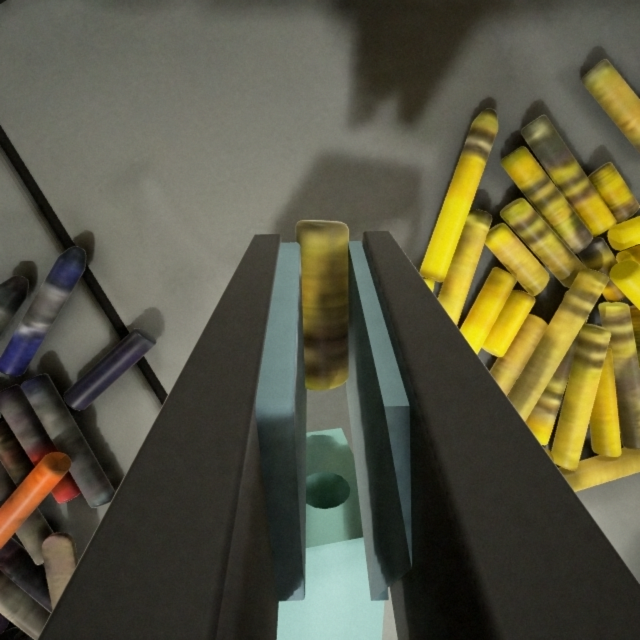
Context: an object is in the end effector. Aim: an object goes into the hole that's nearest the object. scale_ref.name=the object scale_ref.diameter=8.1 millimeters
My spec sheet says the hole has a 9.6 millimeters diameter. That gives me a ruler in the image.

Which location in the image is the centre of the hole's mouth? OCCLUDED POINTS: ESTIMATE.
(324, 489)

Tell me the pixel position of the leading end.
(325, 385)

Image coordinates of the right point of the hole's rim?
(350, 489)

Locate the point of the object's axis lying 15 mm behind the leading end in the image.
(324, 299)

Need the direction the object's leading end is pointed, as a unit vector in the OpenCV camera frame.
[0.02, 0.96, 0.27]

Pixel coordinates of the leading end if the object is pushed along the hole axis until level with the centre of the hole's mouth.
(325, 490)

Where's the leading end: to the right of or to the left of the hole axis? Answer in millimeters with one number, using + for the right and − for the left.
0

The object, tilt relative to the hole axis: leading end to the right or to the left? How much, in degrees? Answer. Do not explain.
1° right

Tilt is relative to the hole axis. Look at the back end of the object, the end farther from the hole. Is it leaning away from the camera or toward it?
Away

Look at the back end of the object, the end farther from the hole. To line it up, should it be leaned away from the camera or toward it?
Toward it
